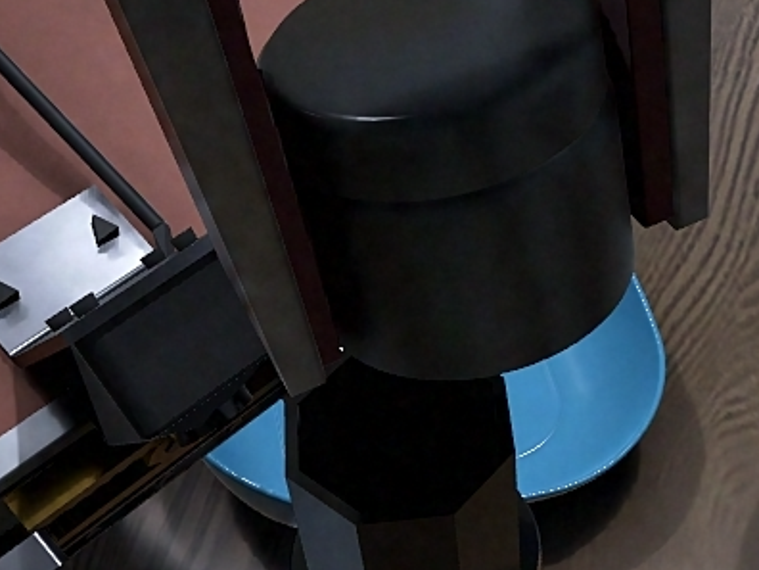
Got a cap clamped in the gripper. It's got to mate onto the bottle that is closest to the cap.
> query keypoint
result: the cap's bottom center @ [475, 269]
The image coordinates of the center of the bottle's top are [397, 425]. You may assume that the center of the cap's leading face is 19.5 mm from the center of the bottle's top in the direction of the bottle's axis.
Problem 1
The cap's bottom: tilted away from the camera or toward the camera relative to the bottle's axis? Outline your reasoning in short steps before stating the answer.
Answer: If it were straight, the cap would be seen about 44° from end-on
It's seen about 52° from end-on
Its top leans 52 - 44 = 8° away from the camera, so its bottom points toward the camera
Answer: Toward

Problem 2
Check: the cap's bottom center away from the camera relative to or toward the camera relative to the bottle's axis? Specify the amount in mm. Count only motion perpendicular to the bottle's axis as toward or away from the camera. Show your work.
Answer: Bottom at [475, 269], bottle at [397, 425]
Gap along the axis ≈ 19.5 mm
Pushed straight on, it lands at [483, 394]
Its miss has a component of 22.3 px away from the camera
Scale that way ≈ 7.37 px/mm
Offset = 22.3 / 7.37 = 3.0 mm
Answer: Away, 3.0 mm

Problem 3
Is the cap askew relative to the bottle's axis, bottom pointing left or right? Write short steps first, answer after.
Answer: Bottom at [475, 269]
20 mm back along its center line: [436, 94]
If it were straight, that would be at [464, 109]
The difference has a component of 25.6 px left
At about 11.4 px/mm, that's 25.6 / 11.4 = 2.2 mm
Its top leans asin(2.2 / 20) = 6° that way, so its bottom points right
Answer: Right
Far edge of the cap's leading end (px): [464, 178]
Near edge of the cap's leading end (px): [488, 376]
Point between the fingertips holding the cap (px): [458, 232]
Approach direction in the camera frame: [0.04, 0.68, 0.73]
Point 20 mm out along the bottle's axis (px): [379, 297]
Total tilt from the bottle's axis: 10°
